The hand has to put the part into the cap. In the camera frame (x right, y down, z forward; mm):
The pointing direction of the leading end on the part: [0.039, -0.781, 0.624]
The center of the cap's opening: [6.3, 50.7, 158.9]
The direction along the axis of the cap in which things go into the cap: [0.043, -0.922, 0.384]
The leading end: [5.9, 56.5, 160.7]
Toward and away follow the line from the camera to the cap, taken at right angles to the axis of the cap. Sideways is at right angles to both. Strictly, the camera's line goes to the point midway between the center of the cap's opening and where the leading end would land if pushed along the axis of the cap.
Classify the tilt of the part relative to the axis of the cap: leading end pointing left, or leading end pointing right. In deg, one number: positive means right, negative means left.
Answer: -0.7
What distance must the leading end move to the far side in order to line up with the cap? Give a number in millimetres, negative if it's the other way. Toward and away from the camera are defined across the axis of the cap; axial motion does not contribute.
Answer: -3.8
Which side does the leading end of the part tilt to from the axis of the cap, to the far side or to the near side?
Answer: Far side
